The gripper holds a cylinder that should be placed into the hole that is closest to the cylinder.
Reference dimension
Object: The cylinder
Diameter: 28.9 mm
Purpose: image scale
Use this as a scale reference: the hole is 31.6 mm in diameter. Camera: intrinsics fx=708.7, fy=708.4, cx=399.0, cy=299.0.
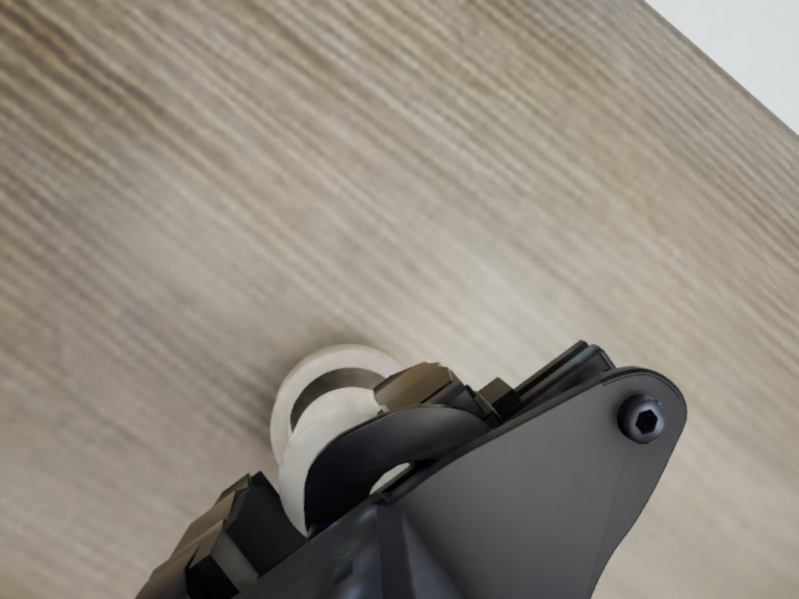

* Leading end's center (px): x=352, y=445
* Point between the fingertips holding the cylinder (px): x=351, y=472
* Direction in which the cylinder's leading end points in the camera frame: [-0.05, -0.04, 1.00]
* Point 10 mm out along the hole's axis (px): x=353, y=438
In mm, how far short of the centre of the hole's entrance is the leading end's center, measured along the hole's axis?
Can't tell exactly from nearly end-on: probably 0 to 14 mm. A look from the side would settle it.
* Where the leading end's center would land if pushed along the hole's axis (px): x=349, y=435
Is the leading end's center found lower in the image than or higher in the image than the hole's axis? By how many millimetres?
1.7 mm lower
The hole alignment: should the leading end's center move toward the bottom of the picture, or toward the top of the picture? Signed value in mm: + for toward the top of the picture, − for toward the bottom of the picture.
1.7
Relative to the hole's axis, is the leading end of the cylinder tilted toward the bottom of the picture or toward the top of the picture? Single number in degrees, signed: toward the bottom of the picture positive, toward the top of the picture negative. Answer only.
1
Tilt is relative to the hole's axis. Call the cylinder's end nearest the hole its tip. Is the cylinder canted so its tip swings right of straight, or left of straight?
Right
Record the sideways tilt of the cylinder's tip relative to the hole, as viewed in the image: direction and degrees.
Right, 4°
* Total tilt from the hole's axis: 5°
